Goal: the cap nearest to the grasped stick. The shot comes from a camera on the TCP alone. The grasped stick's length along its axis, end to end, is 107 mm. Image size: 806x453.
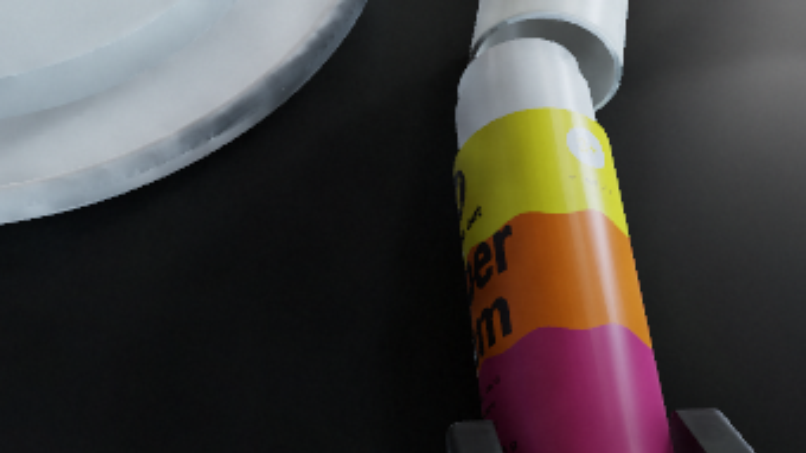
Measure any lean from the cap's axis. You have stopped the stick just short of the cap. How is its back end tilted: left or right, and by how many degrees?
Right, 13°
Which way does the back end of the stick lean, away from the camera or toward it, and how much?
Toward the camera, 2 degrees.
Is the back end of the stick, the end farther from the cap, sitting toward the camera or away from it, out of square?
Toward the camera
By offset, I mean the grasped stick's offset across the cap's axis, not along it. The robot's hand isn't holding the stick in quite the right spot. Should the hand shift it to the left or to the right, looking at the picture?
It should shift it to the right.
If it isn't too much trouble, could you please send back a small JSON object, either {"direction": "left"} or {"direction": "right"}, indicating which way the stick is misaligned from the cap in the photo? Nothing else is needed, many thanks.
{"direction": "left"}
